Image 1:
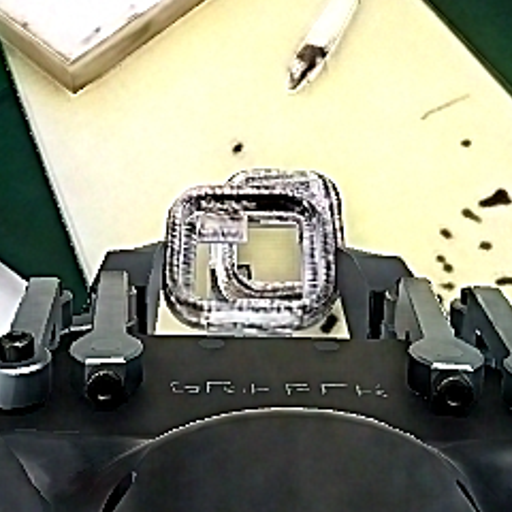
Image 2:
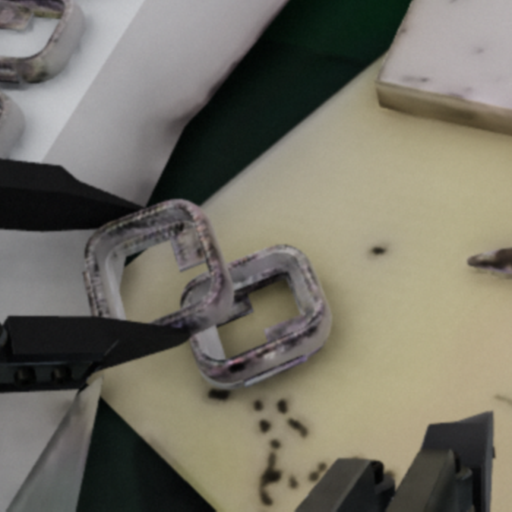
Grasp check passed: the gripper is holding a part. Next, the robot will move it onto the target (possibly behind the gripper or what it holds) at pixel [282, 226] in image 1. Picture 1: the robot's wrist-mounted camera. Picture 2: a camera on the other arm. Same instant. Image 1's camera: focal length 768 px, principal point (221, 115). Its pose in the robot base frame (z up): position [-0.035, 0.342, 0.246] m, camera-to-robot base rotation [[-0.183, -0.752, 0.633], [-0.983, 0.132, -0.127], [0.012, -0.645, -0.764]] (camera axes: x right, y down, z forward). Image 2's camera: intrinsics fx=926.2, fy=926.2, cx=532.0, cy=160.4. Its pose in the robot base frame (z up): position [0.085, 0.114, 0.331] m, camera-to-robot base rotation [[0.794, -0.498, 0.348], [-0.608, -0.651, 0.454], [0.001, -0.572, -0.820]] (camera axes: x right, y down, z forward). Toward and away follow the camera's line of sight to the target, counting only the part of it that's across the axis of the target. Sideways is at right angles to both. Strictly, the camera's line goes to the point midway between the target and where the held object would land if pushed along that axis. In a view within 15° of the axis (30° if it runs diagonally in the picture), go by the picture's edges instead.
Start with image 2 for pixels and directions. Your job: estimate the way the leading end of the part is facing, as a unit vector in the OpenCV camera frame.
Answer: [0.02, 0.56, 0.83]

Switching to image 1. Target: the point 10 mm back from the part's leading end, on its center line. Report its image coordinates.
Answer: (250, 247)

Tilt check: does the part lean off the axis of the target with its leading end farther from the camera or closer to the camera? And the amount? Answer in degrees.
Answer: Farther, 1 degree

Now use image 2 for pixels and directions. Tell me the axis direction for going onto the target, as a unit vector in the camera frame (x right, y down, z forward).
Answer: [0.00, 0.57, 0.82]

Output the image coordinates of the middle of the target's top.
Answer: (251, 303)

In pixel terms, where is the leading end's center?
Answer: (164, 280)

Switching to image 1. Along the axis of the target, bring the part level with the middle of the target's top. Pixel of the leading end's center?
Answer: (246, 290)

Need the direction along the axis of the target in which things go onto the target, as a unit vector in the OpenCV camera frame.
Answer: [-0.01, 0.65, 0.76]

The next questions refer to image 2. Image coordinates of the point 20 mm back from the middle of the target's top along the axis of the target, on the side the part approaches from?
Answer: (237, 277)

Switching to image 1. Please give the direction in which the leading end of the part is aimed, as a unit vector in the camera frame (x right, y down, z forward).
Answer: [-0.02, 0.63, 0.78]

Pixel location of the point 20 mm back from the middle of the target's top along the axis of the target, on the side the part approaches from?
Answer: (287, 192)

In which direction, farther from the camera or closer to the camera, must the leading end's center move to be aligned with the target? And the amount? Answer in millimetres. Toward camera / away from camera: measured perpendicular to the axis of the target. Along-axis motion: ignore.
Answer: Farther, 25 mm

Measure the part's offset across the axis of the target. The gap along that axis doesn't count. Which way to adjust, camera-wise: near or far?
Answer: Far.

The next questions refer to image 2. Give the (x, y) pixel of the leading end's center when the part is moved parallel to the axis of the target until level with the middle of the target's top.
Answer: (179, 302)

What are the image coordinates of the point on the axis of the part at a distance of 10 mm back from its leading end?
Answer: (153, 267)

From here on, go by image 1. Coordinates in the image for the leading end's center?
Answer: (248, 263)

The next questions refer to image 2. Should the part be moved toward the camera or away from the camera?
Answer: toward the camera
